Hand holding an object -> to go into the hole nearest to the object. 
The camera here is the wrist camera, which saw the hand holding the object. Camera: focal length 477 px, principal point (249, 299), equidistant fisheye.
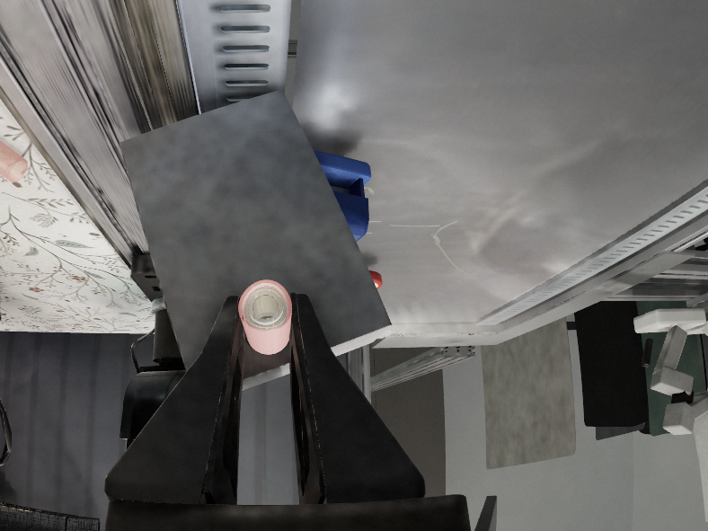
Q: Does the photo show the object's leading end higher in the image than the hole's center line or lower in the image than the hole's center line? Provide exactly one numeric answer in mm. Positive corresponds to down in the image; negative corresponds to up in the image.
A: 2.5

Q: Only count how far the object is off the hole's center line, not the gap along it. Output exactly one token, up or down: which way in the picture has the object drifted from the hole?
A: down

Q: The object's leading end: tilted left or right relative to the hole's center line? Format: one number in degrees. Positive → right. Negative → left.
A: 0.7

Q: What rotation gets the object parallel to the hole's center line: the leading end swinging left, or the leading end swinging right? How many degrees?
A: Left, 0.7°
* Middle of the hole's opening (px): (268, 326)
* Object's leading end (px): (268, 333)
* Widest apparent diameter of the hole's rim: 53 px
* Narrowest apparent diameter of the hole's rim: 51 px
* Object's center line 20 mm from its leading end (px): (266, 318)
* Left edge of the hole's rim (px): (241, 327)
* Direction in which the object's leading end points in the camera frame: [0.06, 0.28, 0.96]

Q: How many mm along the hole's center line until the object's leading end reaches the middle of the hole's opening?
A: Can't tell exactly from nearly end-on: roughly 0 to 5 mm. A look from the side would help.
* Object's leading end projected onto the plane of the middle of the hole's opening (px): (268, 334)
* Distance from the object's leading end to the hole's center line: 2.5 mm
